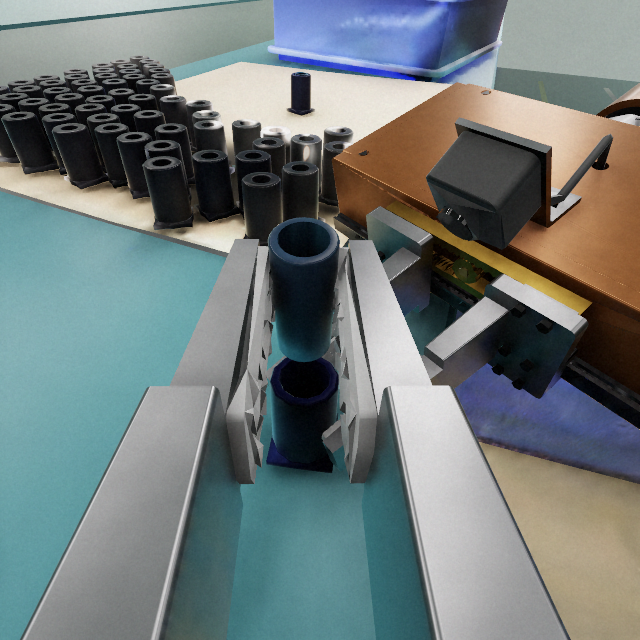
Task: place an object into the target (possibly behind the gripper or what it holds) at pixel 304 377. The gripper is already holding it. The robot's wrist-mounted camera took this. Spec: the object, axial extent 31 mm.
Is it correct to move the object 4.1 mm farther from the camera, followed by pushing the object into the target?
Not yet. Swing the object's tail end 11 degrees farther from the camera, pivoting on its leading end. Then make that move, and guide it straight in.
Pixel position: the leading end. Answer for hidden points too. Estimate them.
(304, 340)
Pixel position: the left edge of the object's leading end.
(277, 340)
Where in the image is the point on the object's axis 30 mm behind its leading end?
(304, 243)
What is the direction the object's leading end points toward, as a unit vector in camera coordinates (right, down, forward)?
[-0.03, 0.61, 0.79]
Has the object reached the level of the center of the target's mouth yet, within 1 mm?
no
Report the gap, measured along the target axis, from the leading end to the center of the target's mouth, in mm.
18.3 mm
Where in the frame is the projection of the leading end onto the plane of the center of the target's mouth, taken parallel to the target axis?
(303, 389)
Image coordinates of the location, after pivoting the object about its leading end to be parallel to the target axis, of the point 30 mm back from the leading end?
(305, 225)
